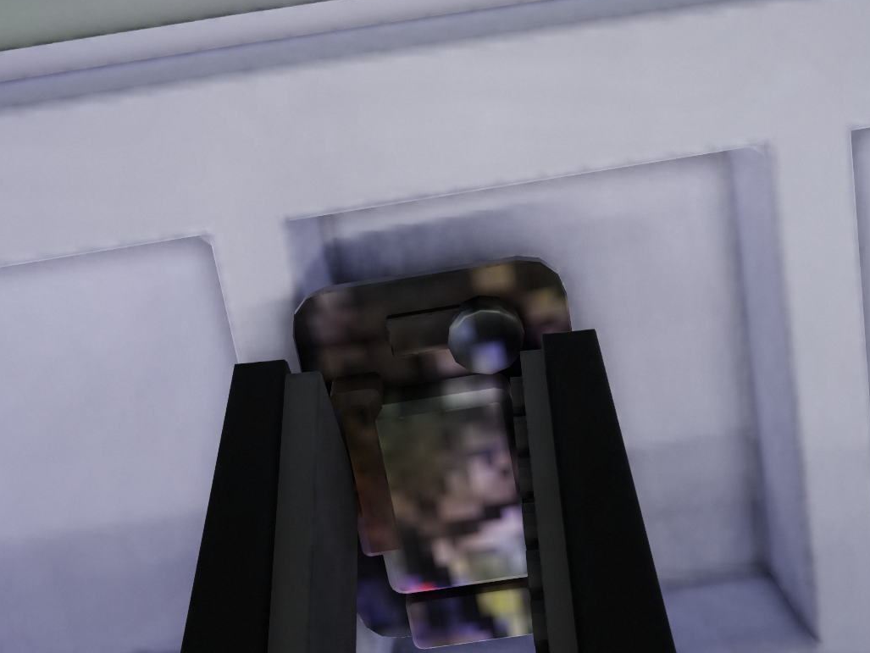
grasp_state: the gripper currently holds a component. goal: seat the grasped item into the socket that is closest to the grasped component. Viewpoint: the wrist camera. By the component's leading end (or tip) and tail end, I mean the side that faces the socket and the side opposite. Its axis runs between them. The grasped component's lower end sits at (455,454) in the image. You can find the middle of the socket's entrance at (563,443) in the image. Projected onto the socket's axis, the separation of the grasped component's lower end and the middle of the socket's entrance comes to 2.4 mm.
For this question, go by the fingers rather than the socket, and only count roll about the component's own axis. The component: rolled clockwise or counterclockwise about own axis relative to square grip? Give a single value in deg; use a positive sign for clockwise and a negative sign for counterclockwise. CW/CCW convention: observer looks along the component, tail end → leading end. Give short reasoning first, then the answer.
Across its leading end, its midline runs from (326,473) to (586,434)
Square in the fingers, that would run from (325,467) to (587,440)
So it's rolled about 3° counterclockwise
So: -3
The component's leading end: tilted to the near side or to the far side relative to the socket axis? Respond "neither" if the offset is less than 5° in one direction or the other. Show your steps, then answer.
Leading end at (455,454)
10 mm back along its center line: (457,508)
If it were straight, that would be at (456,503)
The difference has a component of 5.8 px to the far side
At about 9.82 px/mm, that's 5.8 / 9.82 = 0.6 mm
Its tail end leans asin(0.6 / 10) = 3° that way, so its leading end points to the near side
So: neither
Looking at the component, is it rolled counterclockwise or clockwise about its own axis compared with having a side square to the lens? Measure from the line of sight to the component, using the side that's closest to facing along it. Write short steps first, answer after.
Across its leading end, its midline runs from (326,473) to (586,434)
Square to the camera, that would run from (324,458) to (587,450)
So it's rolled about 8° counterclockwise
So: Counterclockwise
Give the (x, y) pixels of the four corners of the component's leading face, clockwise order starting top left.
(285,292), (559,248), (610,601), (363,635)
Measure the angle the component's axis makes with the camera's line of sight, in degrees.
29°
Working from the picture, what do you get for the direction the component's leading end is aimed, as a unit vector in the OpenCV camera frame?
[0.01, -0.33, 0.94]
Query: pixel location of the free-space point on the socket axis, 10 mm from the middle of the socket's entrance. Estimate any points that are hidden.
(573,489)
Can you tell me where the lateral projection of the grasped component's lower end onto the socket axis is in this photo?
(565,453)
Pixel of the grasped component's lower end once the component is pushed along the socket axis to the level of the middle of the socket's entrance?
(455,443)
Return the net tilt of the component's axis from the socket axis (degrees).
3°
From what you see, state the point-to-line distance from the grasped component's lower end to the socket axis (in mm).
11.0 mm
